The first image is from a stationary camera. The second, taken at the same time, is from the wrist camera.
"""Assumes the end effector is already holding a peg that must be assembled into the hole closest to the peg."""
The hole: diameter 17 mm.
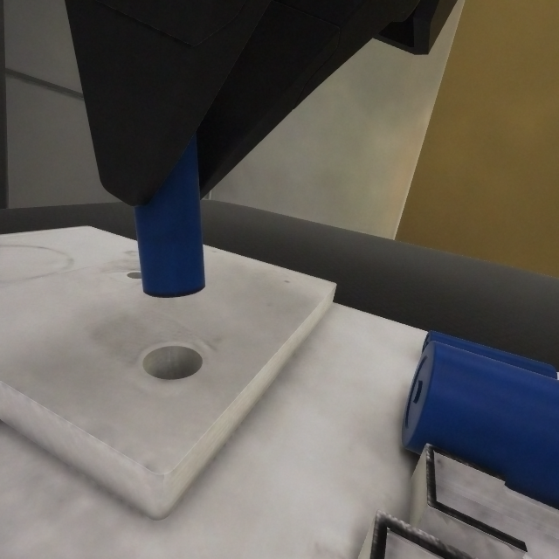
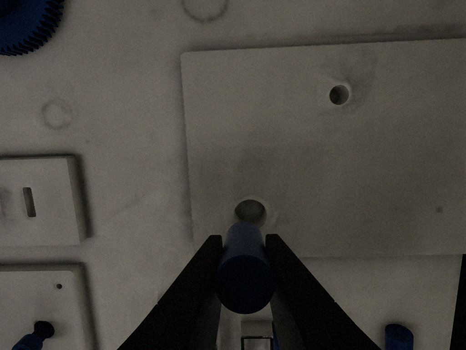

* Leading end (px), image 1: (175, 289)
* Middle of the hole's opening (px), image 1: (173, 360)
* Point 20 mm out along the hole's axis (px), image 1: (177, 301)
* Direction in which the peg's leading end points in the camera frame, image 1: [0.00, 0.97, 0.26]
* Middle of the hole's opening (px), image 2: (250, 215)
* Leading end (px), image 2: (244, 239)
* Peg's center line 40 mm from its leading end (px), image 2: (244, 272)
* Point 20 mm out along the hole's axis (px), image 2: (251, 230)
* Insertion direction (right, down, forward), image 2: [0.04, -0.21, 0.98]
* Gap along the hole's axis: 25.3 mm
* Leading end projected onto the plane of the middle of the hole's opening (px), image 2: (243, 218)
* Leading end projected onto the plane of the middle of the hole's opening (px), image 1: (169, 368)
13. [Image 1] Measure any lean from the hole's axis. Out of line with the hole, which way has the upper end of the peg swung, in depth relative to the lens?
Away from the lens
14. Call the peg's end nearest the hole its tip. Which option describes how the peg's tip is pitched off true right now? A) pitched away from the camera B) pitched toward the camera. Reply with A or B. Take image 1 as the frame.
B
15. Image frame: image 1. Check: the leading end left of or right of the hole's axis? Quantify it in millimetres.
Left, 0.8 mm
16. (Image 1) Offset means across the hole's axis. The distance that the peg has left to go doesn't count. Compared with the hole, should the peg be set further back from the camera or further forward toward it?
Further back
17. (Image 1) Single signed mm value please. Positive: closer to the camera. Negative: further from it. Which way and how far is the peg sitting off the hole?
3.5
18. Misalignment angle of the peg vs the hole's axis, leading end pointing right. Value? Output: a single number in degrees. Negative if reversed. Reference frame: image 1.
8
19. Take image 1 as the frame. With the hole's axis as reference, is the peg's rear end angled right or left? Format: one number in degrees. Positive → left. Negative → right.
8
